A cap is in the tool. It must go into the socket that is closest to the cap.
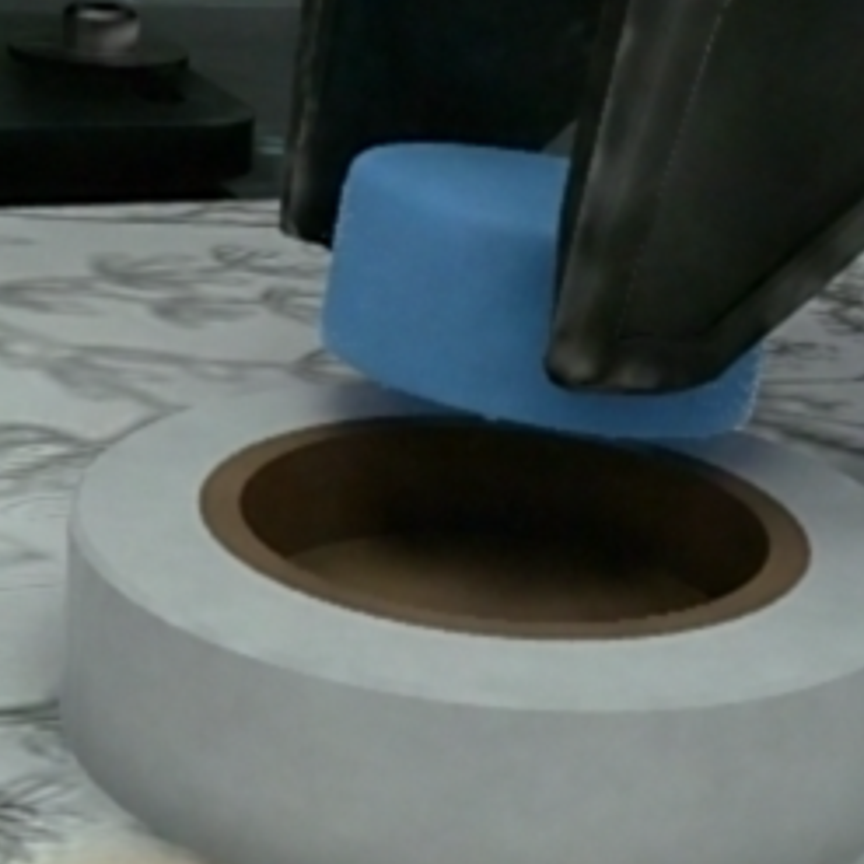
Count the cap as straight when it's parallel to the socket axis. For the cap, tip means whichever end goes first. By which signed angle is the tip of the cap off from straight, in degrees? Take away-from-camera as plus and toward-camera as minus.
-4°
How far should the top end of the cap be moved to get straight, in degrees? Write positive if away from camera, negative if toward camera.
-4°
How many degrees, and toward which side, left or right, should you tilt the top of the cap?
5 degrees, left
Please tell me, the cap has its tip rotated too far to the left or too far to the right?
Too far to the left.
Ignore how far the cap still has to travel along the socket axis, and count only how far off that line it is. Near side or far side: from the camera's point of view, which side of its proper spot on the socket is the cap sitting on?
Far side
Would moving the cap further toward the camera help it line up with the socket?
Yes
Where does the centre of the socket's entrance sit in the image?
[505, 515]
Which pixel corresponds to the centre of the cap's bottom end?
[534, 372]
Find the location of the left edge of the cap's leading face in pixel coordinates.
[318, 333]
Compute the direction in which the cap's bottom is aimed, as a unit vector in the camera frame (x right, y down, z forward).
[-0.17, 0.96, 0.20]
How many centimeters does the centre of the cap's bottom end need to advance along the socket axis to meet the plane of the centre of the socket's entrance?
0.41 cm
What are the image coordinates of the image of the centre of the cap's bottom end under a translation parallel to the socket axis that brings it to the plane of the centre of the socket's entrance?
[529, 424]
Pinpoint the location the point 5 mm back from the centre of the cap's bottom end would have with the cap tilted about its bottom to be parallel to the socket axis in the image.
[540, 308]
